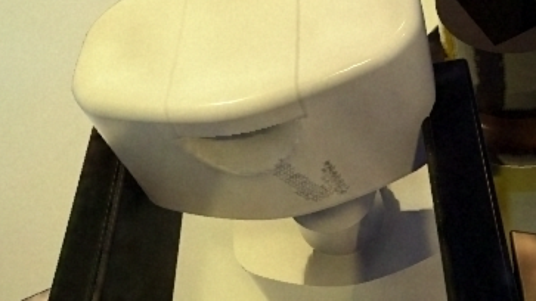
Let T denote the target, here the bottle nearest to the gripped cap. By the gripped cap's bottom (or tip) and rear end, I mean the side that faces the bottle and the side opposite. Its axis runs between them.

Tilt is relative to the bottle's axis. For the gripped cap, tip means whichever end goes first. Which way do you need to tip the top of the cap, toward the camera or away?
toward

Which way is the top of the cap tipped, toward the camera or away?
away

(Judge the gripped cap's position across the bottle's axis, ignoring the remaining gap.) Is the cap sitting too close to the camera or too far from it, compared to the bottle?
Too close

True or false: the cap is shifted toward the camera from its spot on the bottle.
True
